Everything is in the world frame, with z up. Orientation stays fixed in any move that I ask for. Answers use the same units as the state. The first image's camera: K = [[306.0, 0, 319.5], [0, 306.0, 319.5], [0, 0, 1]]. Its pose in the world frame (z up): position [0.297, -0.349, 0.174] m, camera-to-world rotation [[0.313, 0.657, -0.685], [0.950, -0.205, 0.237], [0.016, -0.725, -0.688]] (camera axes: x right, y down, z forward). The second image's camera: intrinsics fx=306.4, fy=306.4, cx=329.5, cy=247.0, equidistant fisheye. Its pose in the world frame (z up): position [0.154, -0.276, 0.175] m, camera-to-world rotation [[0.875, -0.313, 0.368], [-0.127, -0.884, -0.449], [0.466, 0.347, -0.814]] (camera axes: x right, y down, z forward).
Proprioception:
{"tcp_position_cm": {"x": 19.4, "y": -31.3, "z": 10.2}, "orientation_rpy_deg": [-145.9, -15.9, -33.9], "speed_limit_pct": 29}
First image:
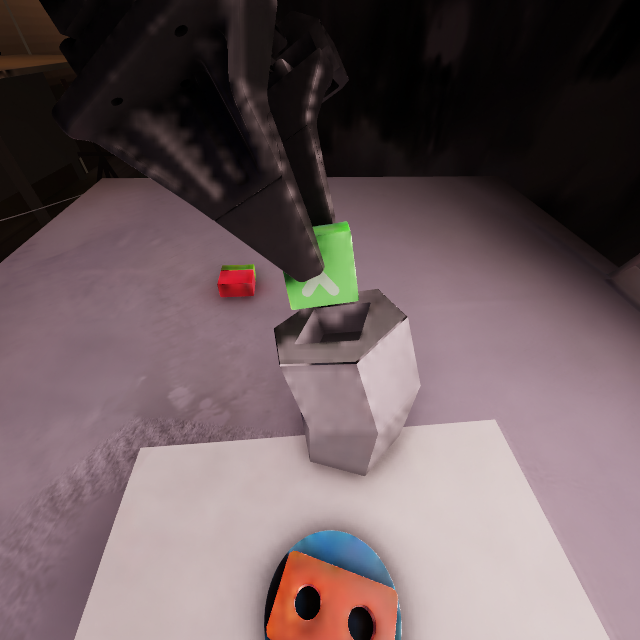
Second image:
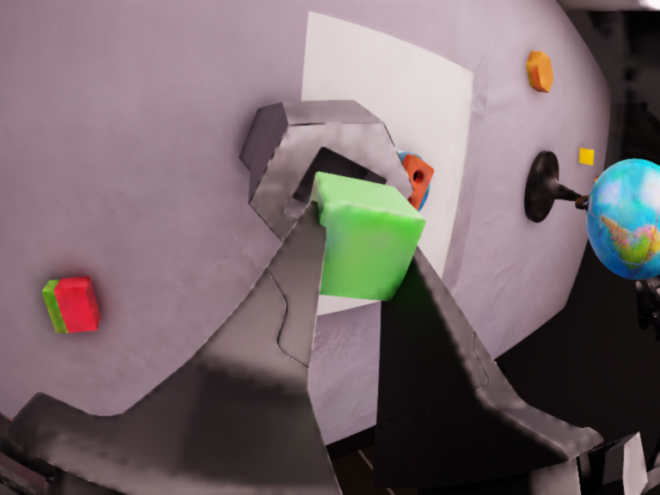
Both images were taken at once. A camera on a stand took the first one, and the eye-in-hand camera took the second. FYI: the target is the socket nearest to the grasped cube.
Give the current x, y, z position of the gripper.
{"x": 19.4, "y": -31.3, "z": 10.2}
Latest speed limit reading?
29%
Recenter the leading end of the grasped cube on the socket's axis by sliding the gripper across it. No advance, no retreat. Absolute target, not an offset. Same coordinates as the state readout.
{"x": 19.3, "y": -31.3, "z": 10.2}
